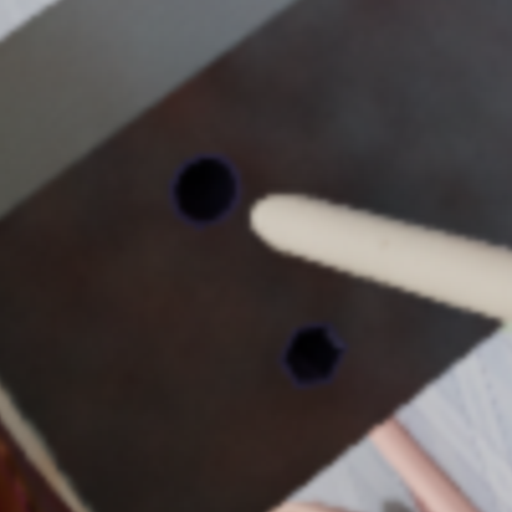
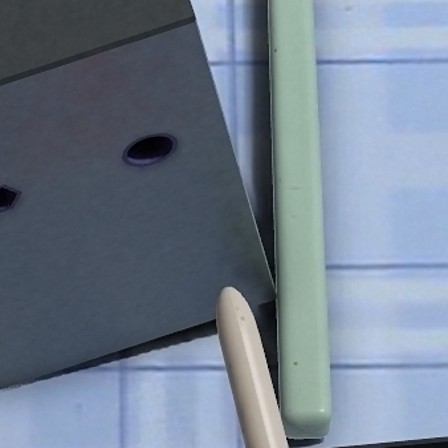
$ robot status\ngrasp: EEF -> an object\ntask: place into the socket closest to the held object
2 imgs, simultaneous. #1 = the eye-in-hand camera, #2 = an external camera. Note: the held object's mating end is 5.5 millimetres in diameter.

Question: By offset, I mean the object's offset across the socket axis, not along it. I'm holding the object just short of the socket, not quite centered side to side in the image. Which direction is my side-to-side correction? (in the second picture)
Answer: Leftward.

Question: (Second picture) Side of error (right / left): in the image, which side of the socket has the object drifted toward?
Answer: Right

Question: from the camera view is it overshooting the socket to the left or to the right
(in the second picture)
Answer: to the right

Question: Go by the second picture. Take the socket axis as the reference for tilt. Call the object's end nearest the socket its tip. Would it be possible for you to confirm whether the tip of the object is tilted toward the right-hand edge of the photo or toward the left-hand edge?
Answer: It is tilted toward the right-hand edge.

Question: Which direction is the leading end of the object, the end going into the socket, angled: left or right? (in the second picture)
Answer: right

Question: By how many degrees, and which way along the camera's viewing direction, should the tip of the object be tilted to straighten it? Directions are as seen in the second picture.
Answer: 12° away from the camera
